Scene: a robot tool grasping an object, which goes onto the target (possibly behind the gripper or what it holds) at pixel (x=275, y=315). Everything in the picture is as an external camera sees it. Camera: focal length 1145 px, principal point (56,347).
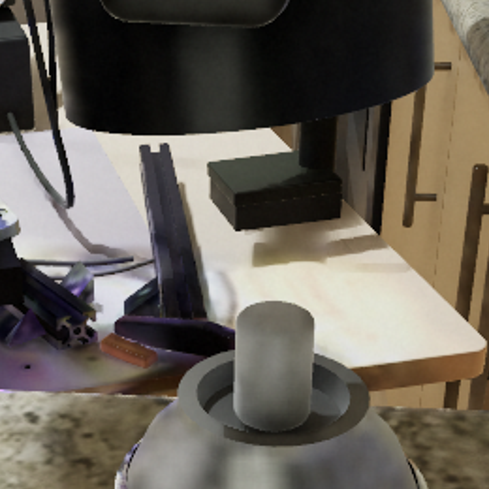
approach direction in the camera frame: [0.06, 0.87, 0.49]
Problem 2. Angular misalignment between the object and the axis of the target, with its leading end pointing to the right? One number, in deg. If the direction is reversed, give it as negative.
6
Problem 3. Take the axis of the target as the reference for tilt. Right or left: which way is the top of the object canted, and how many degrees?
Left, 6 degrees
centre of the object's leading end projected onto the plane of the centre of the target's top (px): (239,302)
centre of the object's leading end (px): (244,91)
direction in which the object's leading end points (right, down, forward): [0.14, 0.92, 0.38]
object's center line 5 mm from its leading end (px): (241,56)
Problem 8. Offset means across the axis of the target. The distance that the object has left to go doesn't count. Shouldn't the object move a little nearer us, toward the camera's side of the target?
Yes
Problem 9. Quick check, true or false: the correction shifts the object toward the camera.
True
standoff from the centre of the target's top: 33.6 mm
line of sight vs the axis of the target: 62°
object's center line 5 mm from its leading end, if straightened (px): (245,56)
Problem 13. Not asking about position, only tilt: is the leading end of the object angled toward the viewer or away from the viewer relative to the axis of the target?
toward
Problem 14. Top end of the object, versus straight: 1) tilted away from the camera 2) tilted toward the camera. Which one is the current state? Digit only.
1
